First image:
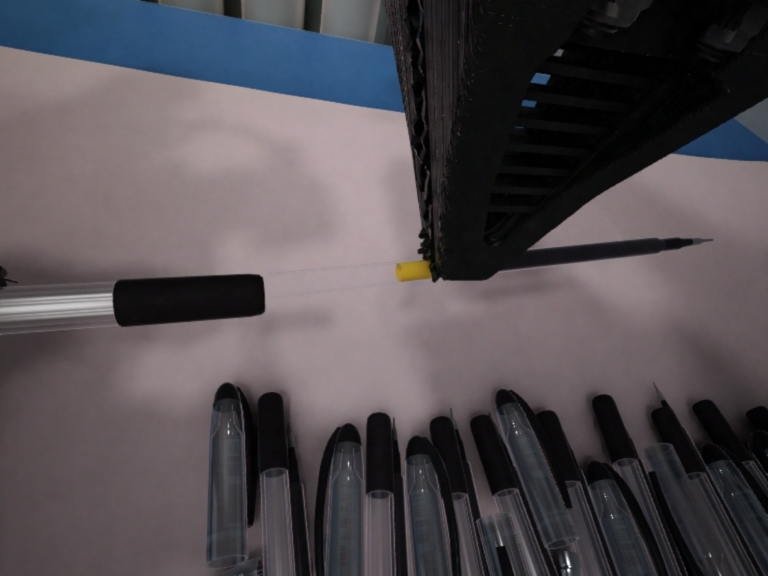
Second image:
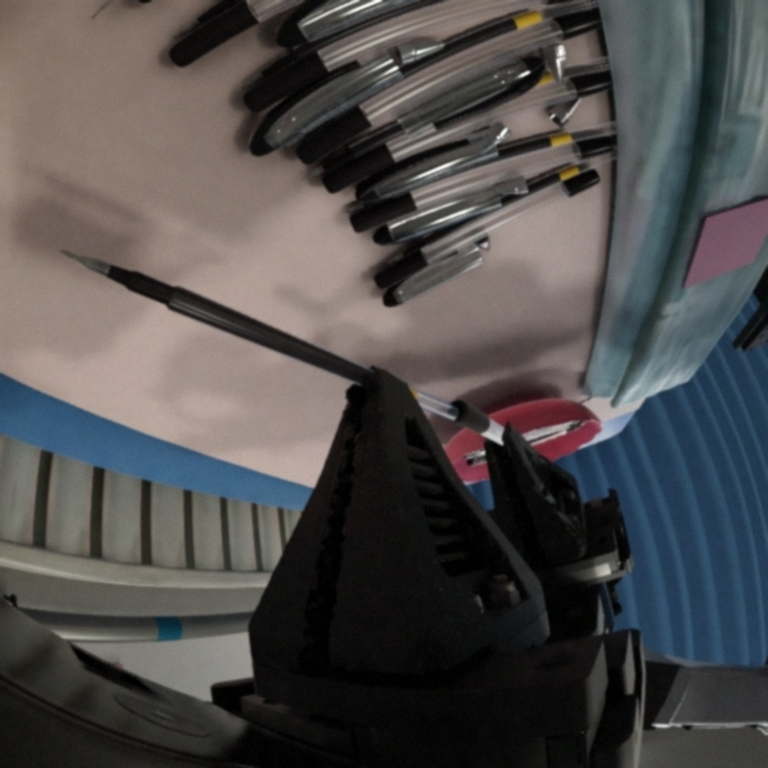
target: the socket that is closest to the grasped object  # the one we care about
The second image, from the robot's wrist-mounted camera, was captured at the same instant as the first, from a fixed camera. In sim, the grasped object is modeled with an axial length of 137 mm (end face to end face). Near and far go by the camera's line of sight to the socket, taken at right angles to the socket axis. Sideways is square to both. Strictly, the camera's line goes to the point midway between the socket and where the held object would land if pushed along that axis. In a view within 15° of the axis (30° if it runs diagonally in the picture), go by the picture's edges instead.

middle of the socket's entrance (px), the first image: (263, 294)
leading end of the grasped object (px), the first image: (268, 285)
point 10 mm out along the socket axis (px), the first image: (307, 292)
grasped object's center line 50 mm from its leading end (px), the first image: (468, 265)
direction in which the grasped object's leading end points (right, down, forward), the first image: [-0.94, 0.11, -0.31]
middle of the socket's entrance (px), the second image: (456, 409)
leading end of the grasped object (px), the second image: (452, 413)
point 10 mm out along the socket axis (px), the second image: (444, 402)
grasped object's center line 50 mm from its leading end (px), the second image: (376, 381)
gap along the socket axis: 1.3 mm
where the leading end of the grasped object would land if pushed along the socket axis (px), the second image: (454, 413)
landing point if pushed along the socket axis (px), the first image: (262, 286)

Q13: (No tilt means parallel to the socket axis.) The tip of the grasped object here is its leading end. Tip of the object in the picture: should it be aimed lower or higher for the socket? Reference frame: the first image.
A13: higher

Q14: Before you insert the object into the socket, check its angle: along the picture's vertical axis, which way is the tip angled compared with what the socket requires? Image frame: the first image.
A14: Down

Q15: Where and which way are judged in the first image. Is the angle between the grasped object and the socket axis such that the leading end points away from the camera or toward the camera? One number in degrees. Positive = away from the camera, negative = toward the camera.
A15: 3

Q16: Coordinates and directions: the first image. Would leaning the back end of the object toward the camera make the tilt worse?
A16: Yes
